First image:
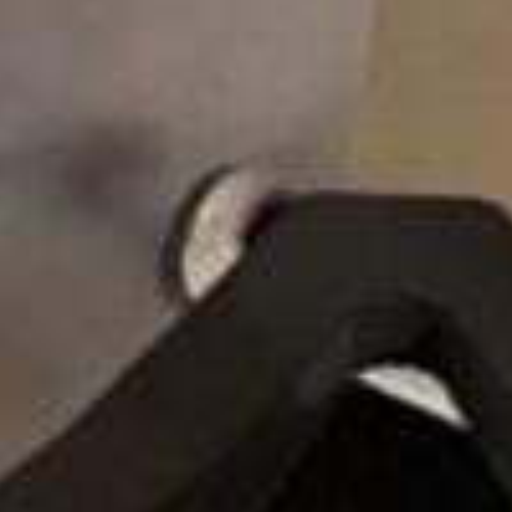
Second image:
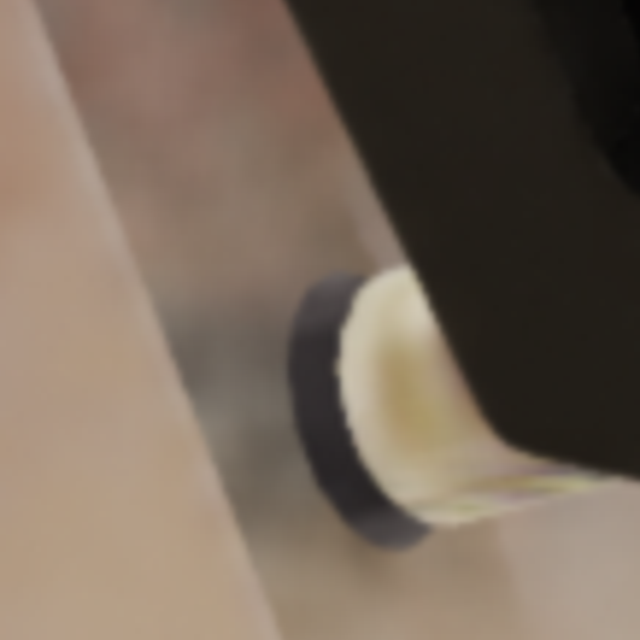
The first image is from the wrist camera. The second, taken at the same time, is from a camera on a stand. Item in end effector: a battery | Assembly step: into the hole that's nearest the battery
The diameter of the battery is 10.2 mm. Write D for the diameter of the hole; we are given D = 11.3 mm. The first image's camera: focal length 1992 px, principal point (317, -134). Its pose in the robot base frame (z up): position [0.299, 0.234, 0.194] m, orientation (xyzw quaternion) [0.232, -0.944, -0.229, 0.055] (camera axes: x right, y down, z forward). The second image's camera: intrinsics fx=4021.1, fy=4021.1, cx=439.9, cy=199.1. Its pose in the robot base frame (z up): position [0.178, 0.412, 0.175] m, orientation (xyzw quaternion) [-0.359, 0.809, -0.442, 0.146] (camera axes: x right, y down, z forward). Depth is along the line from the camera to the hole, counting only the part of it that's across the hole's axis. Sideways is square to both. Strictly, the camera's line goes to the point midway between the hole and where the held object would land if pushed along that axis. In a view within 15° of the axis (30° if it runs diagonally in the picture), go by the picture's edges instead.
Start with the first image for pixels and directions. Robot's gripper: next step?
Move the battery 0.7 mm toward the bottom of the picture. Then guide it straight in.
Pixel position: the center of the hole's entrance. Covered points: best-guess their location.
(206, 238)
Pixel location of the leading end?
(211, 229)
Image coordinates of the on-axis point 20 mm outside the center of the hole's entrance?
(442, 341)
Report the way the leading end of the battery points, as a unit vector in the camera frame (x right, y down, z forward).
[-0.83, -0.26, 0.49]
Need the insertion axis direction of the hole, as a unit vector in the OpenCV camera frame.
[-0.83, -0.26, 0.49]
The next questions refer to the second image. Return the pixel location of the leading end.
(386, 407)
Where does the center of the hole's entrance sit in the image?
(371, 410)
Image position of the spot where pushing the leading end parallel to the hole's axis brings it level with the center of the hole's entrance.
(380, 408)
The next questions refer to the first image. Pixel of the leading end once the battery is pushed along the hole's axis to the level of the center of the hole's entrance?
(209, 228)
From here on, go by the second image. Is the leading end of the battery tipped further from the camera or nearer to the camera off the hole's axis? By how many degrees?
0 degrees
